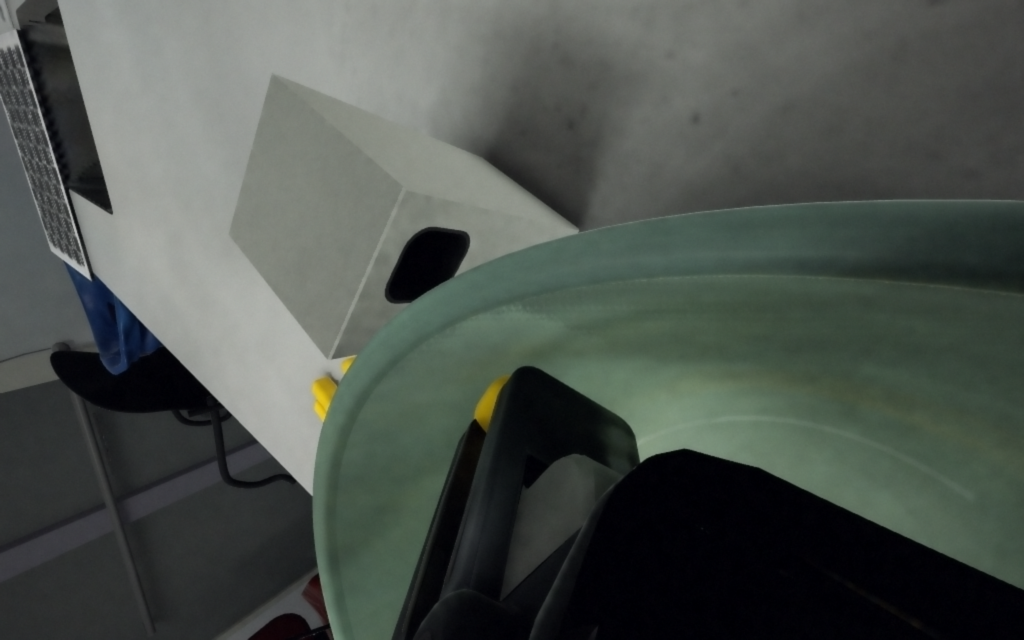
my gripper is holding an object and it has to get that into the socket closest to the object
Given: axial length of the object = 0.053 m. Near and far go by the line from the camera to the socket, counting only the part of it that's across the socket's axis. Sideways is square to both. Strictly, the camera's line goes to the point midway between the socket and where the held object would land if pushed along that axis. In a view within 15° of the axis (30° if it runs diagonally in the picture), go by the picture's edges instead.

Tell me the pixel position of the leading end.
(498, 389)
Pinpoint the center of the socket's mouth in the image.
(429, 267)
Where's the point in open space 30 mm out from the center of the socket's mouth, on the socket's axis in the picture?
(529, 362)
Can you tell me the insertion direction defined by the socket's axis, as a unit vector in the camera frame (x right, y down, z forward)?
[-0.69, -0.63, 0.37]
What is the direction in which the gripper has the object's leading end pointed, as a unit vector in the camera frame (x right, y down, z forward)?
[-0.60, -0.63, 0.49]
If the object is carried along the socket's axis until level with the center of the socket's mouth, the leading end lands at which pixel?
(400, 288)
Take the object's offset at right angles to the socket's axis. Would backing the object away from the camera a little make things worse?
No
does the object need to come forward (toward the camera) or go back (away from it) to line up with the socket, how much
back, 1.9 mm
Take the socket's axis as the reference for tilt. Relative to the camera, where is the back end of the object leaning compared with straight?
Toward the camera
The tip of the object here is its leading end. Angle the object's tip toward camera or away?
toward
